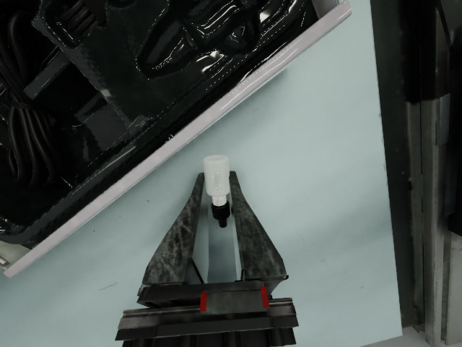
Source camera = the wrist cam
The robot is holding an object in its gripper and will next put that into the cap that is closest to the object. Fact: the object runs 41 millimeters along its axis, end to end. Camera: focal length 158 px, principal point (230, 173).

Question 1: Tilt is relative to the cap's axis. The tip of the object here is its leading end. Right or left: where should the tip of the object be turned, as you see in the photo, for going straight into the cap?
right
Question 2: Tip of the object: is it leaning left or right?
Left.
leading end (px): (219, 202)
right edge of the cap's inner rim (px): (227, 202)
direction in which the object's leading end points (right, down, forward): [0.05, 0.93, 0.37]
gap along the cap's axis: 1.0 mm
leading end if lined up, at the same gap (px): (219, 202)
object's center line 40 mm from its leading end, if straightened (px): (213, 158)
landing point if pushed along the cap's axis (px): (219, 203)
